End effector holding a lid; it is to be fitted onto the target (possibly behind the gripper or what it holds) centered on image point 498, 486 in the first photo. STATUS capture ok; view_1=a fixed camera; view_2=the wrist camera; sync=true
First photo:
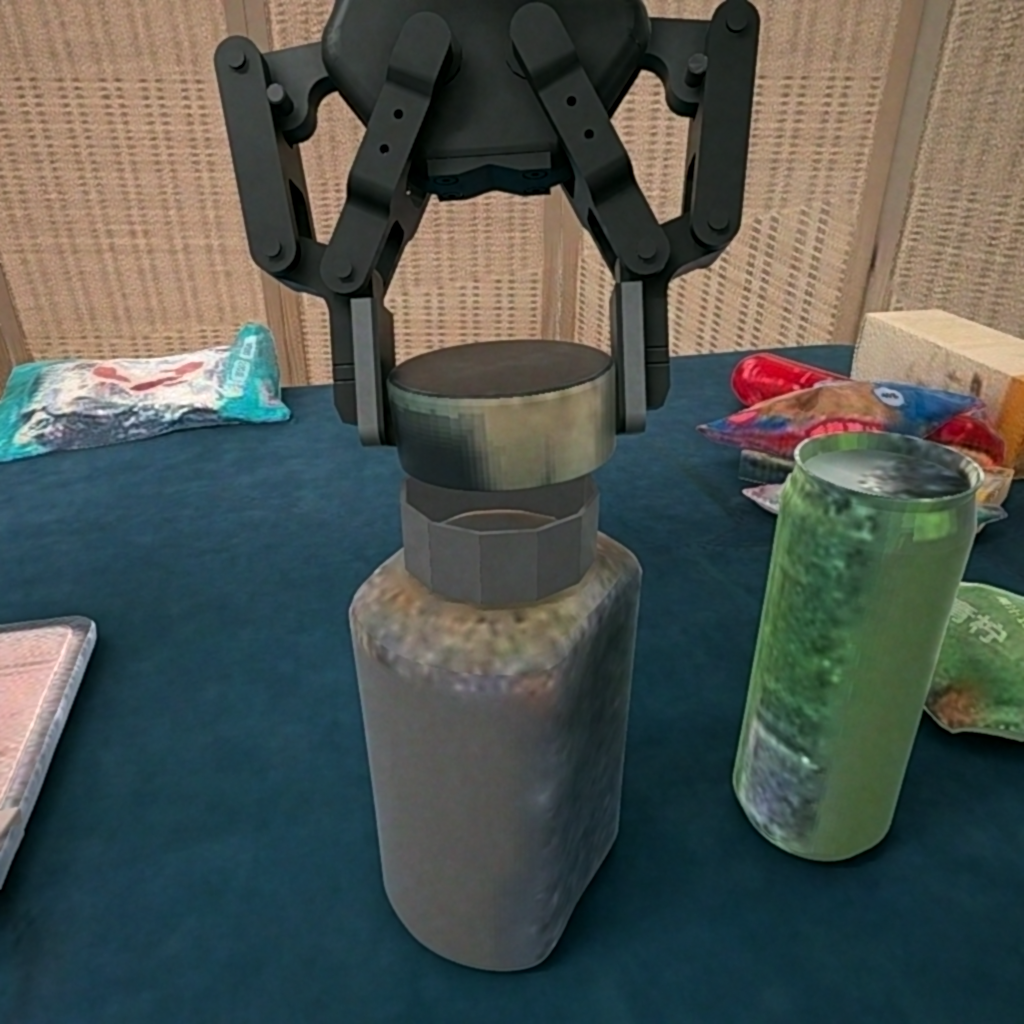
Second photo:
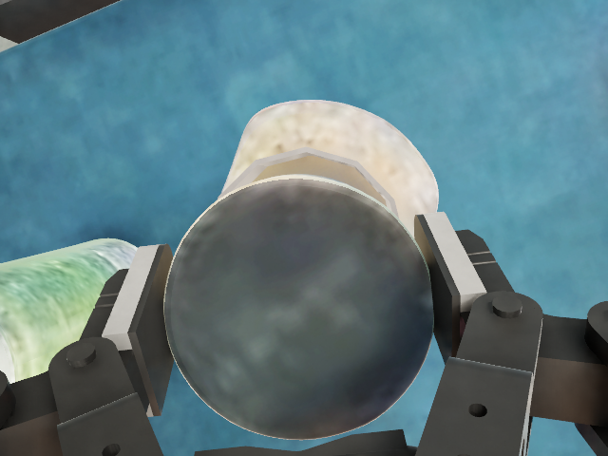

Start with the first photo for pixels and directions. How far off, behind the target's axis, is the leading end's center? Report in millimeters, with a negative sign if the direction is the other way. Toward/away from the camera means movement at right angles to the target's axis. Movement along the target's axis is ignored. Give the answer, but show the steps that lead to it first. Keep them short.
Leading end at [507, 449], target at [498, 486]
Gap along the axis ≈ 6.9 mm
Pushed straight on, it lands at [507, 471]
Its miss has a component of 14.8 px away from the viewer
Scale that way ≈ 1.51 px/mm
Offset = 14.8 / 1.51 = 9.8 mm
So: +9.8
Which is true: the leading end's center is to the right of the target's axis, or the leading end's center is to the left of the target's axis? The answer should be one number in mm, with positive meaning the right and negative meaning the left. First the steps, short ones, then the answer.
Leading end at [507, 449], target at [498, 486]
Gap along the axis ≈ 6.9 mm
Pushed straight on, it lands at [507, 471]
Its miss has a component of 8.5 px to the right
Scale that way ≈ 3.57 px/mm
Offset = 8.5 / 3.57 = 2.4 mm
So: +2.4
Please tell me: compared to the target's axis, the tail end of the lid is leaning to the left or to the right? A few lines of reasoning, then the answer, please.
Leading end at [507, 449]
20 mm back along its center line: [501, 380]
If it were straight, that would be at [506, 380]
The difference has a component of 4.6 px to the left
At about 3.69 px/mm, that's 4.6 / 3.69 = 1.2 mm
Its tail end leans asin(1.2 / 20) = 3° that way, so its leading end points to the right
So: left
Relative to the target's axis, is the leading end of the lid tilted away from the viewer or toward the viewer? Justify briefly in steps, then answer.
If it were straight, the lid would be seen about 67° from end-on
It's seen about 70° from end-on
Its tail end leans 70 - 67 = 3° away from the viewer, so its leading end points toward the viewer
So: toward
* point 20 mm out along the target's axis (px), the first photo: [497, 417]
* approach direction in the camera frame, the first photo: [0.00, 0.89, 0.46]
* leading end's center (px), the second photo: [299, 289]
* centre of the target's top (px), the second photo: [304, 248]
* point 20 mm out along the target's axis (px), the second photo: [298, 257]
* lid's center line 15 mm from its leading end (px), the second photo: [298, 302]
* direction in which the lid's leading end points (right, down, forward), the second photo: [0.00, -0.11, 0.99]
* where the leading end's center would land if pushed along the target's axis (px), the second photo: [301, 284]
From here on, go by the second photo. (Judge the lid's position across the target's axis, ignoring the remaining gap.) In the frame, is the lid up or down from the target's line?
It's down from the line in the frame.
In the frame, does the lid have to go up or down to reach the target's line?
It has to go up in the frame.
